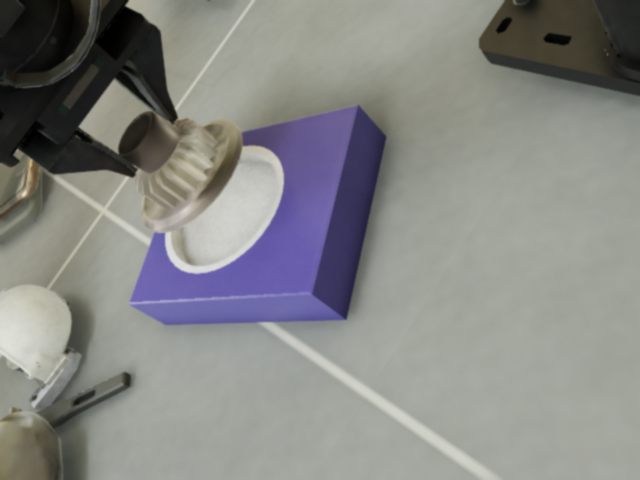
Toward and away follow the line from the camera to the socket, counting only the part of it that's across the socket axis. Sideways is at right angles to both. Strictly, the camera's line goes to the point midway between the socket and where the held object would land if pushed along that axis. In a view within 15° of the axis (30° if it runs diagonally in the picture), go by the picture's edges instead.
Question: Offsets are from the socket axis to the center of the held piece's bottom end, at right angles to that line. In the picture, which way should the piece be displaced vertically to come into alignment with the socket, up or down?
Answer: Down
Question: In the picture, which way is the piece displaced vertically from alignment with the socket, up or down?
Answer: Up
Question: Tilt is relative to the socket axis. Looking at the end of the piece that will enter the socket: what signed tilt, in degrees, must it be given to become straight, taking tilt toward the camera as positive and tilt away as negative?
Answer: -8°
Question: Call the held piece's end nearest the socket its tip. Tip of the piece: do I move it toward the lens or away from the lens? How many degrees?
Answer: Away from the lens, 8°
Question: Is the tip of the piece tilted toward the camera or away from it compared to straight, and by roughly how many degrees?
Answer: Toward the camera, 8°
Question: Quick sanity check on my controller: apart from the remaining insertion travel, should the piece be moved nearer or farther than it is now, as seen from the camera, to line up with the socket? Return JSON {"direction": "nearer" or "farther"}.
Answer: {"direction": "nearer"}
